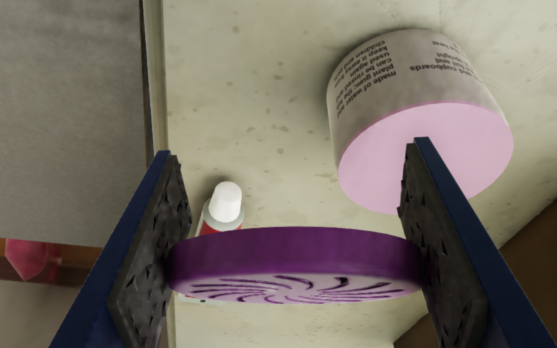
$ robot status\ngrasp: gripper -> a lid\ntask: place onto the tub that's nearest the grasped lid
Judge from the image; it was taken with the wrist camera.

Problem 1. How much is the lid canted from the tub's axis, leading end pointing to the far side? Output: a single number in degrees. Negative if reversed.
-18

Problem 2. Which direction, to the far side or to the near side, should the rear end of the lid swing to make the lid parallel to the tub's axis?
Near side

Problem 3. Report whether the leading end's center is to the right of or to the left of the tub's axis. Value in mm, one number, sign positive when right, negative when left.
-41.8

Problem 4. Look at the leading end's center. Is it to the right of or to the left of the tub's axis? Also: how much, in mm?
41.8 mm left

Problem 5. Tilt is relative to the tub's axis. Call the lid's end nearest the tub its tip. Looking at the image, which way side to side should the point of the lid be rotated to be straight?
Left

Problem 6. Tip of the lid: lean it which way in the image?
Left

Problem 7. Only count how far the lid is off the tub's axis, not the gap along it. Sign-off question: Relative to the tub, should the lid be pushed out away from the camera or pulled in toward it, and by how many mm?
Out away from the camera, 25.9 mm

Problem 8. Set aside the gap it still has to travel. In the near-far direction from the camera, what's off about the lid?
It's too near the camera.

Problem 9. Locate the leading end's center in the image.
(290, 259)

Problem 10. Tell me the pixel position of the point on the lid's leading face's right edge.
(421, 252)

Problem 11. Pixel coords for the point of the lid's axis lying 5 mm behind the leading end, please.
(291, 279)

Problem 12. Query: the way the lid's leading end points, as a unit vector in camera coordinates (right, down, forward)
[0.02, -0.91, 0.42]

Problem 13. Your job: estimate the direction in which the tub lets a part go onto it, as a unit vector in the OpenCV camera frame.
[0.03, -0.73, 0.68]

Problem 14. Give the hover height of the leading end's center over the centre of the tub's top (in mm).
43.4

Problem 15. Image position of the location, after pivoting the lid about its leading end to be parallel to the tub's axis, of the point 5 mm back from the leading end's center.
(291, 277)

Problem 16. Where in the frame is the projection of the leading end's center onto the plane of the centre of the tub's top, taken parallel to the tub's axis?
(284, 140)
